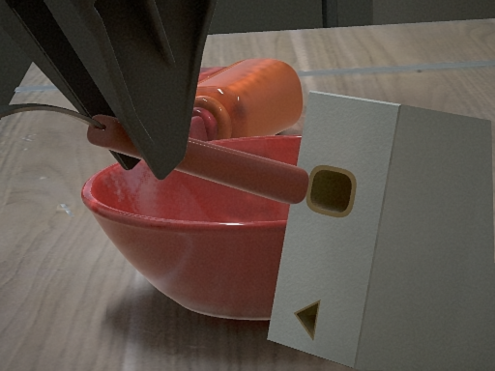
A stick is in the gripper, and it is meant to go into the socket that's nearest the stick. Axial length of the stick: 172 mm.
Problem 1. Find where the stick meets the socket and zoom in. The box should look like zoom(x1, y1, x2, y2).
zoom(140, 80, 400, 340)
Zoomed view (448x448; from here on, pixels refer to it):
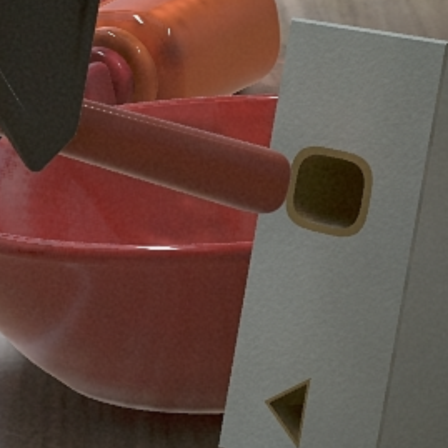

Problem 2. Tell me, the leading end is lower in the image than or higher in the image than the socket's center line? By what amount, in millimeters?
0.1 mm higher

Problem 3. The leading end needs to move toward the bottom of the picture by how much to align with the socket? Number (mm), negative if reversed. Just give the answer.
0.1

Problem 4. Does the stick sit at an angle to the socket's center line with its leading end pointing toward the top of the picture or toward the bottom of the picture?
Down

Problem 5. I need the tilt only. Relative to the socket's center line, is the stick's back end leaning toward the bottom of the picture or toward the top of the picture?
Up

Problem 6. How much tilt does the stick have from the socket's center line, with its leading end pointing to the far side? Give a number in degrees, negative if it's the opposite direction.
1

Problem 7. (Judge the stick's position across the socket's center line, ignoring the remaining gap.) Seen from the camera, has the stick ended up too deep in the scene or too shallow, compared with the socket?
Too deep
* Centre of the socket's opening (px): (328, 191)
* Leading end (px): (265, 182)
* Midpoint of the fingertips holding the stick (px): (24, 142)
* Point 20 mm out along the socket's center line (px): (255, 181)
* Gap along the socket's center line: 15.9 mm
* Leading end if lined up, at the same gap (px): (270, 183)
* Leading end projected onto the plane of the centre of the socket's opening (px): (323, 190)
